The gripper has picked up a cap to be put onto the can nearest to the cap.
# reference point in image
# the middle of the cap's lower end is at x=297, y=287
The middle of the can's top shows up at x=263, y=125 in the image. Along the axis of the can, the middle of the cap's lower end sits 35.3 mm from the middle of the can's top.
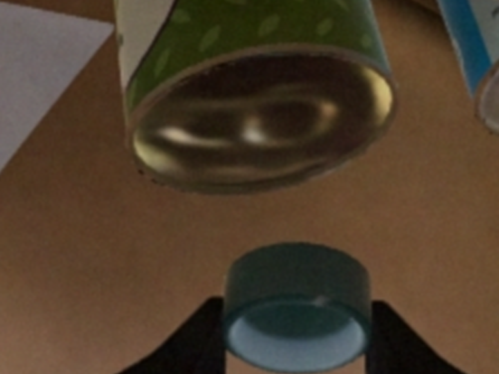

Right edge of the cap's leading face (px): x=372, y=283
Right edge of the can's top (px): x=392, y=100
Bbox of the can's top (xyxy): [133, 47, 390, 185]
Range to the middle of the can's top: 17.4 cm
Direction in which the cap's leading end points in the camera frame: [0.00, -0.72, 0.69]
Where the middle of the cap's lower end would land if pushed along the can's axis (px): x=265, y=126
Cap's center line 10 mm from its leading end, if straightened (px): x=308, y=337

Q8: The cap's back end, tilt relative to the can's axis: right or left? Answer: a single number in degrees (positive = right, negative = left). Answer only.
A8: -11

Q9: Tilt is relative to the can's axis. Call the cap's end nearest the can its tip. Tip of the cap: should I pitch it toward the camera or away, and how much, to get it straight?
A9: Toward, 17°
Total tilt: 20°
